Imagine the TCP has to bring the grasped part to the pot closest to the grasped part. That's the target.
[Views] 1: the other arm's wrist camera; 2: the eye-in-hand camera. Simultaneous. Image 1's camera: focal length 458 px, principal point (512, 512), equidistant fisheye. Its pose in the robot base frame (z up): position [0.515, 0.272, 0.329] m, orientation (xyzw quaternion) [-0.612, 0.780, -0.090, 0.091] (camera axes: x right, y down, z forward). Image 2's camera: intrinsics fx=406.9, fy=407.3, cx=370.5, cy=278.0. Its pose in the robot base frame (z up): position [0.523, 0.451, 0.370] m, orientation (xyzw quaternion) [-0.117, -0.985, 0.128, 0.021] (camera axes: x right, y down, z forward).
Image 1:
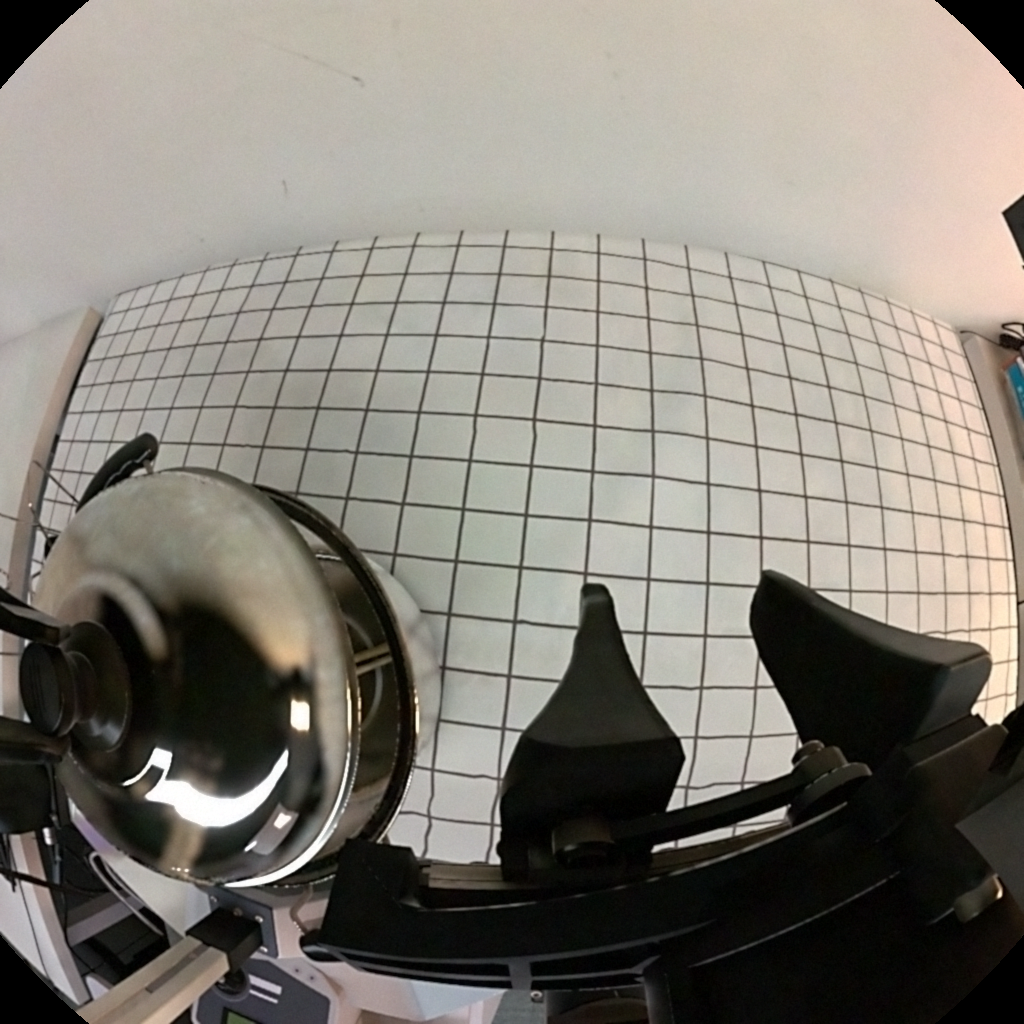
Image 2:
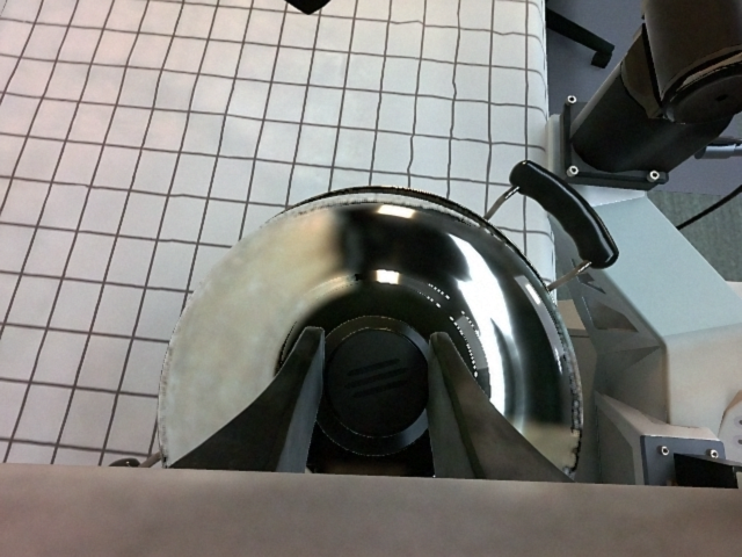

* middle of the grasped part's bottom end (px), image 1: (162, 681)
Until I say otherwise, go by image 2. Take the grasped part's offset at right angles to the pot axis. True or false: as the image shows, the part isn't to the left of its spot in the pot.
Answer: False
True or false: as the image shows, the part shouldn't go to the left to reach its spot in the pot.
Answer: True
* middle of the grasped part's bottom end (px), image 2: (371, 384)
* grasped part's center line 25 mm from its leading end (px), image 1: (127, 684)
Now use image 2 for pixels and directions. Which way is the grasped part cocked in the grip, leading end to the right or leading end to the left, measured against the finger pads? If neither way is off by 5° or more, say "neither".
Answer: neither
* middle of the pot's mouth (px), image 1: (212, 692)
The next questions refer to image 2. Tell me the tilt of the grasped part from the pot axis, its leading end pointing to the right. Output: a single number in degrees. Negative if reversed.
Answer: 0
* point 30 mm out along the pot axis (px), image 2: (381, 356)
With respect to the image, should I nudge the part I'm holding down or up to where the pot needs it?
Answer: up
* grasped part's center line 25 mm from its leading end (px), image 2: (373, 382)
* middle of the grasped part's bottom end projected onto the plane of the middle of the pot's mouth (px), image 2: (371, 384)
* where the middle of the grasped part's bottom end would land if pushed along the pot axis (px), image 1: (193, 679)
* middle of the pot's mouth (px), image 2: (379, 360)
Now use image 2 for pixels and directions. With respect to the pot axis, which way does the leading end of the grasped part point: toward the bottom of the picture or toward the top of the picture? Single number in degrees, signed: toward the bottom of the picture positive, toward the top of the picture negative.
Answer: 1
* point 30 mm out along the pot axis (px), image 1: (175, 696)
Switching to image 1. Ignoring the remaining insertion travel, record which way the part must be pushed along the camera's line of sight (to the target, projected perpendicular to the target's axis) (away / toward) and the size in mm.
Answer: Toward, 12.2 mm
